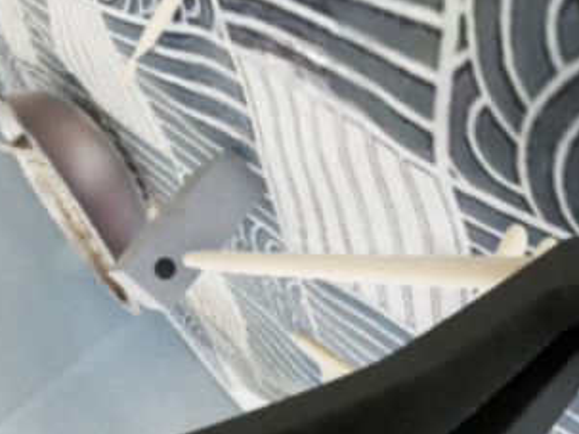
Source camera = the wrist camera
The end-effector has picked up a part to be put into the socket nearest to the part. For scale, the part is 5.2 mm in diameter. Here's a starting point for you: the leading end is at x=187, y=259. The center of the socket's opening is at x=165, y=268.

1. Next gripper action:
Swing the part's rear end 13° to the left and 3° toward the top of the picture, pivoting on its leading end. Shift the part 4.5 mm to the left and 2.6 mm toward the bottom of the picture. Then push it straight in.
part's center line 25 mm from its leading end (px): x=231, y=261
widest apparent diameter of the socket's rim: 22 px
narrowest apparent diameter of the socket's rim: 21 px
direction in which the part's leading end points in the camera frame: [-0.61, 0.06, 0.79]
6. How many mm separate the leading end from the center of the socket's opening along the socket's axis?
Unclear when looking along the axis: probably 0 to 17 mm. A side view would settle it.
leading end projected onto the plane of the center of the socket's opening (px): x=180, y=260
